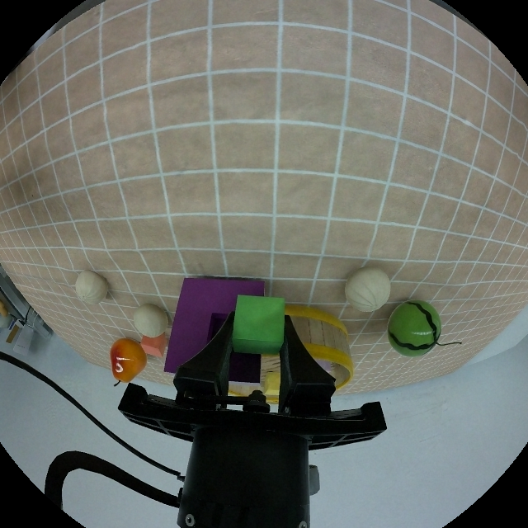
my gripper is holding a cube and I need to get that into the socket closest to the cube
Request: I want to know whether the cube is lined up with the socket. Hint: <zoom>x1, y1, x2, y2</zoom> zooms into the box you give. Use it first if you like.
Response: <zoom>180, 240, 360, 420</zoom>
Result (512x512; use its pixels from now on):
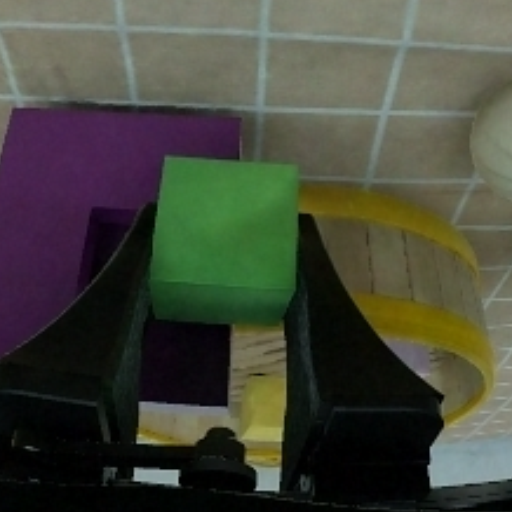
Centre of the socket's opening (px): (139, 263)
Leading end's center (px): (222, 268)
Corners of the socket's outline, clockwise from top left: (88, 206), (203, 213), (195, 323), (72, 313)
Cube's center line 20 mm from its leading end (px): (225, 242)
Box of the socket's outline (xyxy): [72, 206, 203, 323]
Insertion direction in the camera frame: [0.00, 0.59, 0.81]
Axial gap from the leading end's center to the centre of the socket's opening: 8 mm
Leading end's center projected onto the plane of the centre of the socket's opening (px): (222, 277)
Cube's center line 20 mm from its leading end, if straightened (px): (220, 245)
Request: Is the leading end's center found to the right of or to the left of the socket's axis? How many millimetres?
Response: Right, 23 mm
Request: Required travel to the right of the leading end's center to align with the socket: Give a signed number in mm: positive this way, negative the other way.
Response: -23
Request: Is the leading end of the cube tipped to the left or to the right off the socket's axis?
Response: Left
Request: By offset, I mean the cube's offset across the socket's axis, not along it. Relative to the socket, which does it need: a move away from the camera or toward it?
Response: away
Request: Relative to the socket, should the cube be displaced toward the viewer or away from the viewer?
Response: Away from the viewer
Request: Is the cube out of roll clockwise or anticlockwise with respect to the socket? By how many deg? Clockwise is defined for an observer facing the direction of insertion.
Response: Anticlockwise, 0.2 degrees
